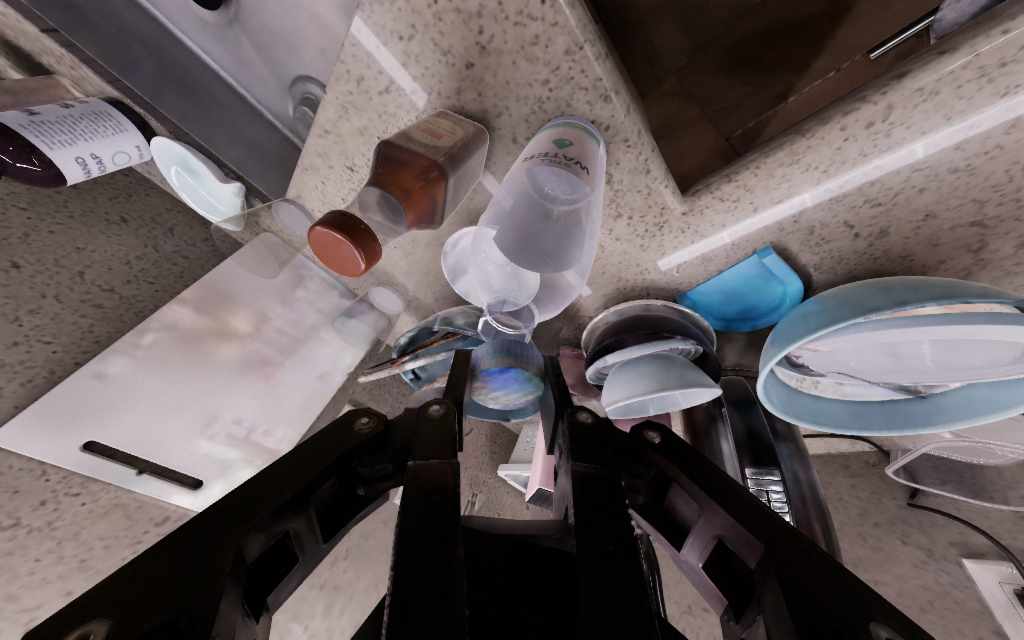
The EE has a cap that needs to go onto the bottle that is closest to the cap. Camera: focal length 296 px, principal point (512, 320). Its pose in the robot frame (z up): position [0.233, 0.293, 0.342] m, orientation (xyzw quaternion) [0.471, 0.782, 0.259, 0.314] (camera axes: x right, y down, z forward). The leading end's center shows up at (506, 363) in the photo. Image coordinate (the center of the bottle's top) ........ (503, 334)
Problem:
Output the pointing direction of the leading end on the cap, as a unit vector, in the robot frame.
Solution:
[0.13, -0.21, -0.97]
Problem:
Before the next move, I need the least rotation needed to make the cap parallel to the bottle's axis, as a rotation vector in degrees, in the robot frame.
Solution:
[12, 7, 0]
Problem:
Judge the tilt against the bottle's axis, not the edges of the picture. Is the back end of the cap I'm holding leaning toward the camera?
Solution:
Yes.
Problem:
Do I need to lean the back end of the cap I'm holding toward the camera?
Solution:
No.
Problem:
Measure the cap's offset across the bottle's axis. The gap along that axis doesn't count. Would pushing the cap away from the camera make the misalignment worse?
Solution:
No
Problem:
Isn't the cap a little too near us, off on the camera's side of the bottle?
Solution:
Yes
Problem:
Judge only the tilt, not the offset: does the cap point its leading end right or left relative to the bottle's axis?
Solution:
Left
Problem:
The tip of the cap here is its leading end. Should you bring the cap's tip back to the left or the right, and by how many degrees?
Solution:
The right, 13°
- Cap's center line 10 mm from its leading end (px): (505, 382)
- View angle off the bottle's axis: 51°
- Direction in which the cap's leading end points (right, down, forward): [0.01, -0.69, 0.72]
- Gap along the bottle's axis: 17.4 mm
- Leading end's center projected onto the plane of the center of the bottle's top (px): (515, 334)
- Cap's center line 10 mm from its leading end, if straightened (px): (500, 382)
